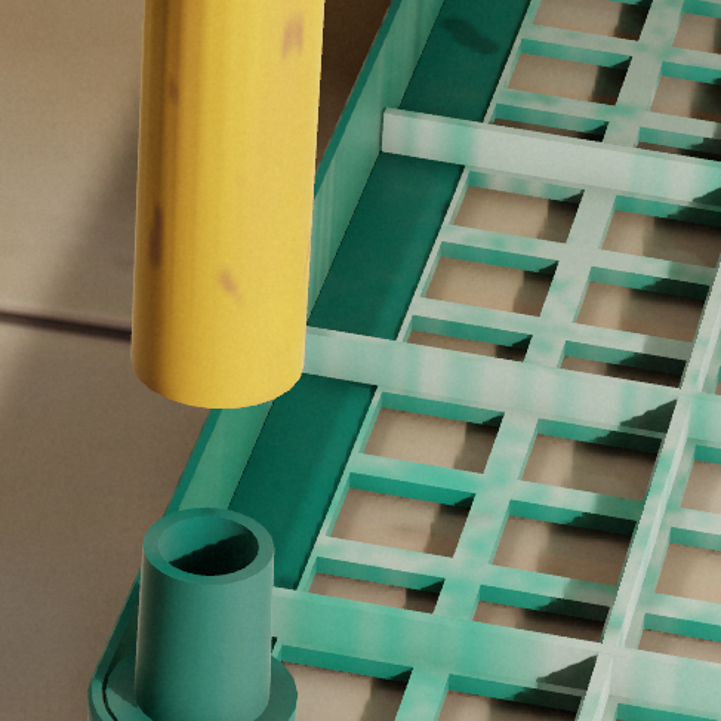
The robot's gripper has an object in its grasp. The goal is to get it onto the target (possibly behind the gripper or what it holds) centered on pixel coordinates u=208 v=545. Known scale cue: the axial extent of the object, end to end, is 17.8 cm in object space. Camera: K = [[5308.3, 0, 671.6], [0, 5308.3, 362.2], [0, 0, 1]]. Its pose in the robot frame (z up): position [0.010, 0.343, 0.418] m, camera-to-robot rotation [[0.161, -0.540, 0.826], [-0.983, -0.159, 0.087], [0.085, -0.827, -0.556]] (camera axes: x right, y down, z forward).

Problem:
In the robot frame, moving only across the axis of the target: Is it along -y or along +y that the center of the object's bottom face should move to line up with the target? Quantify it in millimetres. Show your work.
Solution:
Move right ≈ 0.0 mm, along [0.21, -0.98, 0.00]
Move farther from the camera ≈ 10.6 mm, along [0.98, 0.21, 0.00]
y: 0.0 × -0.98 + 10.6 × 0.21 = 2.2 mm
Answer: +y, 2.2 mm
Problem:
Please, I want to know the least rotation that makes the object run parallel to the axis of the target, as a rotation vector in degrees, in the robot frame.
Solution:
[0, -1, 0]
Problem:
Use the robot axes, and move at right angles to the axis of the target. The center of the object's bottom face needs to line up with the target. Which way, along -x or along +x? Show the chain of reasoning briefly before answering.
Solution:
Move right ≈ 0.0 mm, along [0.21, -0.98, 0.00]
Move farther from the camera ≈ 10.6 mm, along [0.98, 0.21, 0.00]
x: 0.0 × 0.21 + 10.6 × 0.98 = 10.4 mm
Answer: +x
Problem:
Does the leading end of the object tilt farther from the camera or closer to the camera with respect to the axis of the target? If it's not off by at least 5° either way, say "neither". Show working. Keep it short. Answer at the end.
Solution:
If it were straight, the object would be seen about 56° from end-on
It's seen about 57° from end-on
Its back end leans 57 - 56 = 1° farther from the camera, so its leading end points closer to the camera
Answer: neither
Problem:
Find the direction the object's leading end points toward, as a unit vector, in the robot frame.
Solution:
[-0.02, 0.00, -1.00]
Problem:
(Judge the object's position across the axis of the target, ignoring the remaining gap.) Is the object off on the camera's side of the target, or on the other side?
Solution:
the camera's side
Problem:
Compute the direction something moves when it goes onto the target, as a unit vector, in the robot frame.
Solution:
[0.00, 0.00, -1.00]
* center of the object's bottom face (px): (217, 360)
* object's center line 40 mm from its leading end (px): (231, 55)
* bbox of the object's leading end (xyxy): [130, 314, 303, 408]
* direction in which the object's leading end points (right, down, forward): [-0.09, 0.84, 0.54]
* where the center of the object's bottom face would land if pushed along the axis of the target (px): (206, 599)
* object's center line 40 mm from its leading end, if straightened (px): (230, 58)
